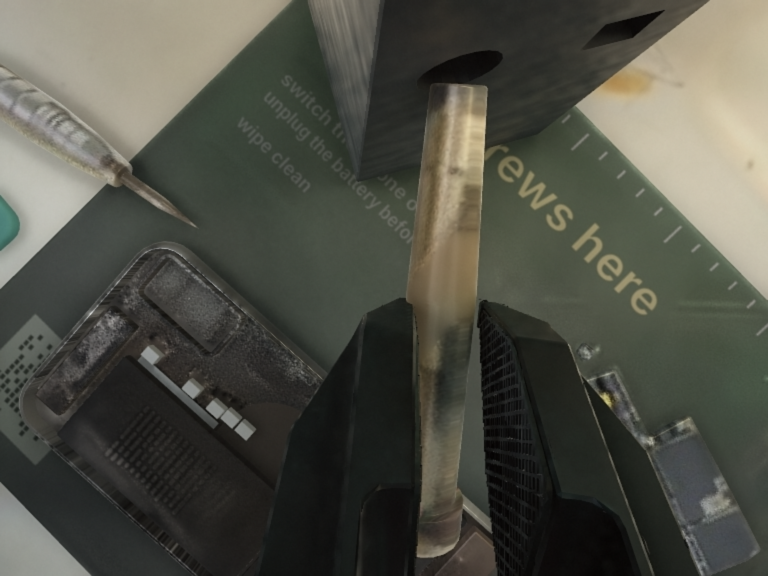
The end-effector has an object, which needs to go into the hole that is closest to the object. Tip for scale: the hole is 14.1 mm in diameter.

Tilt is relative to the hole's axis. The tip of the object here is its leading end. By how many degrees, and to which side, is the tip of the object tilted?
21° to the right

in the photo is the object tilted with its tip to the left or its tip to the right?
right

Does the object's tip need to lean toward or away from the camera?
It needs to lean away from the camera.

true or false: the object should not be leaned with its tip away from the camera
false
